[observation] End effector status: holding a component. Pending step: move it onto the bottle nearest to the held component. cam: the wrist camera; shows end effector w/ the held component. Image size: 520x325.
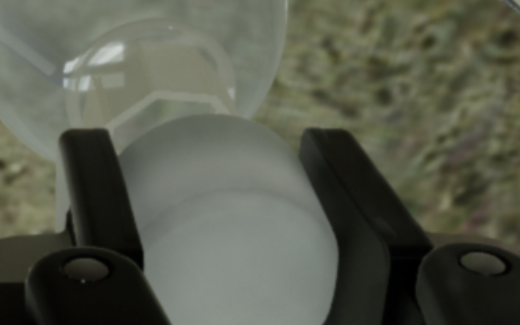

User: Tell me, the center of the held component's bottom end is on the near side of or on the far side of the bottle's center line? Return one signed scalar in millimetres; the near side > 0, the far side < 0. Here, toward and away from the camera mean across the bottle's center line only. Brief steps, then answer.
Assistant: Leading end at (201, 208), bottle at (171, 156)
Gap along the axis ≈ 20.6 mm
Pushed straight on, it lands at (174, 129)
Its miss has a component of 24.8 px to the near side
Scale that way ≈ 5.57 px/mm
Offset = 24.8 / 5.57 = 4.5 mm
Answer: 4.5
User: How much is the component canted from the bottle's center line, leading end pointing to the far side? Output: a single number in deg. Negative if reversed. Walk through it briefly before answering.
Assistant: If it were straight, the component would be seen about 37° from end-on
It's seen about 33° from end-on
Its back end leans 37 - 33 = 4° to the near side, so its leading end points to the far side
Answer: 4
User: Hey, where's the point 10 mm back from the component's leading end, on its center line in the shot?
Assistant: (215, 249)
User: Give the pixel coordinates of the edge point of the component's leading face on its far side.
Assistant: (229, 292)
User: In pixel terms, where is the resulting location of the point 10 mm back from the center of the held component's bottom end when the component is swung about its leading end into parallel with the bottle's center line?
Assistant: (217, 253)
